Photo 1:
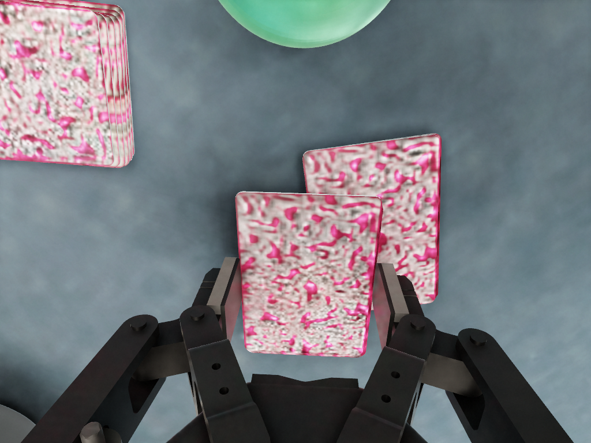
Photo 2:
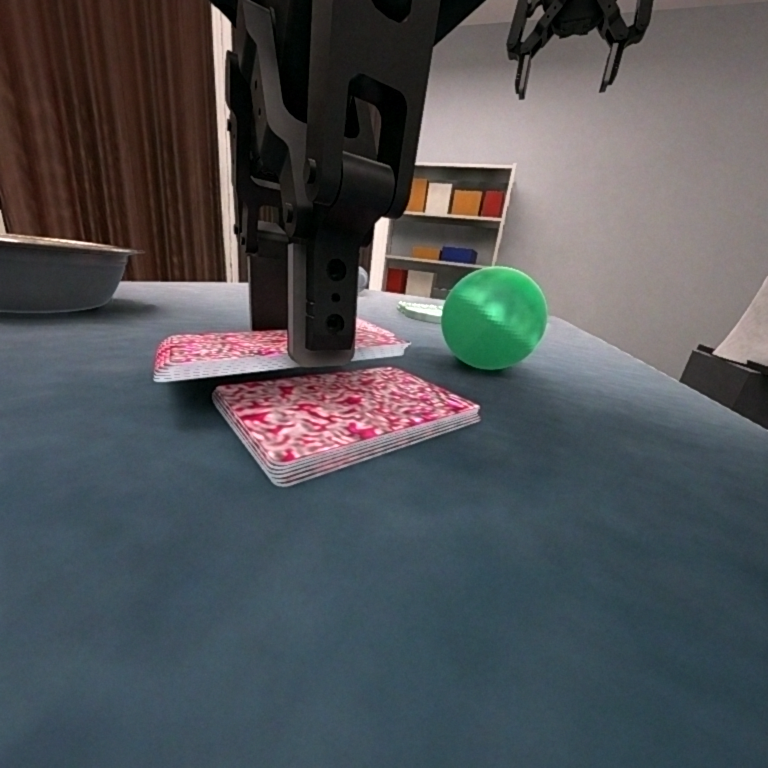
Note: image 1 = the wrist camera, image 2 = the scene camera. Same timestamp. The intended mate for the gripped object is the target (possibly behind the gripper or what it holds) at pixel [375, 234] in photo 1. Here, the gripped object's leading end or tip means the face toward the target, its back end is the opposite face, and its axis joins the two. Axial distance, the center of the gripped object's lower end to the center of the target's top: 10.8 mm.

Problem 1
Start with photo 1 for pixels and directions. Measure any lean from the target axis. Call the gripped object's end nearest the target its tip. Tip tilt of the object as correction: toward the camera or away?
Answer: As correction, the tip should be tilted 2.1° away from the camera.
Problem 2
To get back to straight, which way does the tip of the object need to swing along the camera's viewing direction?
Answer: Away from the camera
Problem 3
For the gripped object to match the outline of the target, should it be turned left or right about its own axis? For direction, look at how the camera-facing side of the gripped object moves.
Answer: left
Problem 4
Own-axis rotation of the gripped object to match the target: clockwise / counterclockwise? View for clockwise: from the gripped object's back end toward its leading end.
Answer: counterclockwise
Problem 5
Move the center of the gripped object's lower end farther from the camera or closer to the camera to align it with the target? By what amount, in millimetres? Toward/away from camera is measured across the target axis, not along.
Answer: closer, 10.6 mm
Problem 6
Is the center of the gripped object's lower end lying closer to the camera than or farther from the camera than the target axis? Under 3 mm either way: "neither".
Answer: farther
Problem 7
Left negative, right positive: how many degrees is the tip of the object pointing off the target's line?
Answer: 5.4°
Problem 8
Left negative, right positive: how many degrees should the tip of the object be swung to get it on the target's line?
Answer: -5.4°
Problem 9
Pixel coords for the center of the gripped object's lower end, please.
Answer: (308, 284)
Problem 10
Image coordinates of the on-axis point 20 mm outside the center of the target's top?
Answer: (385, 256)
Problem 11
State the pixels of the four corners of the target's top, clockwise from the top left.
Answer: (301, 151), (442, 132), (436, 303), (321, 317)
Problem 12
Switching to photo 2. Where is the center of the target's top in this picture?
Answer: (355, 397)
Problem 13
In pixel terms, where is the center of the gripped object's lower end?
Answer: (281, 350)
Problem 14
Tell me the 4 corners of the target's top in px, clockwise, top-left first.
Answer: (211, 386), (392, 365), (485, 406), (273, 467)
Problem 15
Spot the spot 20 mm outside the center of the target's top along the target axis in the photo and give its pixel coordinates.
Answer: (360, 347)
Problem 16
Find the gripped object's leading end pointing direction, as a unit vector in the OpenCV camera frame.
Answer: [-0.02, 0.96, 0.29]
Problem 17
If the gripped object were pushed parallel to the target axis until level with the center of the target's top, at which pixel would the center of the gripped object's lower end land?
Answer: (281, 375)
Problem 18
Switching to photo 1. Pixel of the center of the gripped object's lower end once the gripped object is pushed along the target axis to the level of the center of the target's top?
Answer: (307, 272)
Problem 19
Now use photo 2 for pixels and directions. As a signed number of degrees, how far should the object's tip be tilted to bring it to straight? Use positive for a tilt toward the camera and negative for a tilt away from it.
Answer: -3.0°
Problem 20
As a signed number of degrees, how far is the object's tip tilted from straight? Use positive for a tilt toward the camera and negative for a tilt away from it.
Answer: +3.0°
